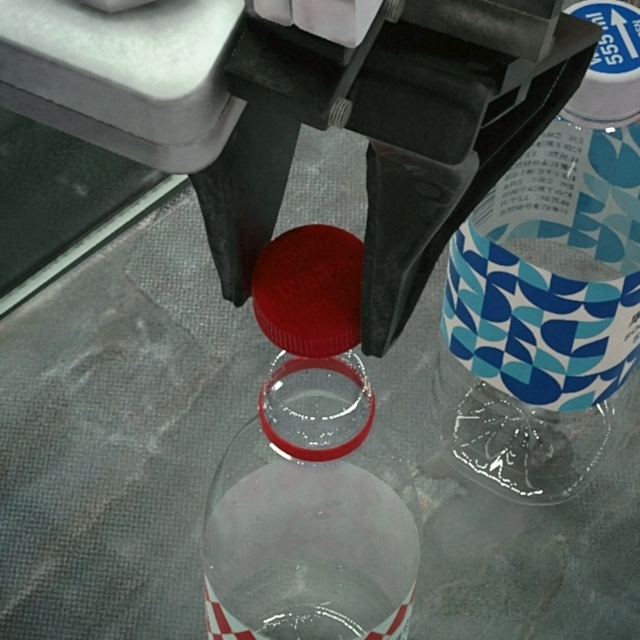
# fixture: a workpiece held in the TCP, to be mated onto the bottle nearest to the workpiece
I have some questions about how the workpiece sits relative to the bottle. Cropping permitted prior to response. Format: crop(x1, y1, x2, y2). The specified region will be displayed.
crop(160, 210, 450, 500)
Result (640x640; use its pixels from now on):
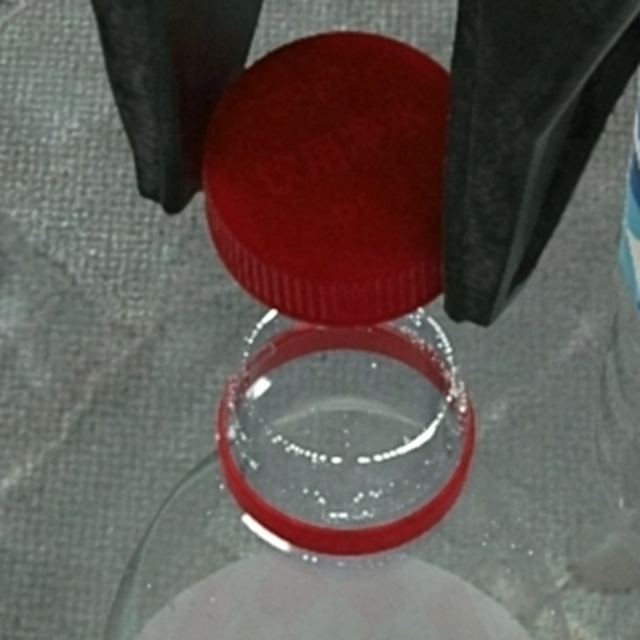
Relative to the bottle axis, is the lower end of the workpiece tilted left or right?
Right
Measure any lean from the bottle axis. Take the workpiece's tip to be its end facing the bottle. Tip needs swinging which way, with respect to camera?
Toward the camera.
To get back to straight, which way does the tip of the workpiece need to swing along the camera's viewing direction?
Toward the camera
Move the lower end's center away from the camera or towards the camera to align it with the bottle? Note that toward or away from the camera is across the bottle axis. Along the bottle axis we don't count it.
Away
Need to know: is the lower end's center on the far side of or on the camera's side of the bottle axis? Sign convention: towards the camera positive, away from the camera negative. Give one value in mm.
1.4
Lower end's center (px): (347, 199)
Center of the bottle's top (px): (348, 371)
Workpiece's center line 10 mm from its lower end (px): (343, 153)
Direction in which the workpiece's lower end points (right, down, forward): [0.05, 0.44, 0.90]
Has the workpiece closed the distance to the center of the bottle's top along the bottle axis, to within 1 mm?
No
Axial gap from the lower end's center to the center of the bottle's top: 33.9 mm
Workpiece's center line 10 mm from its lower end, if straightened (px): (350, 140)
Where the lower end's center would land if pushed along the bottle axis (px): (340, 382)
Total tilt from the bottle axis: 10°
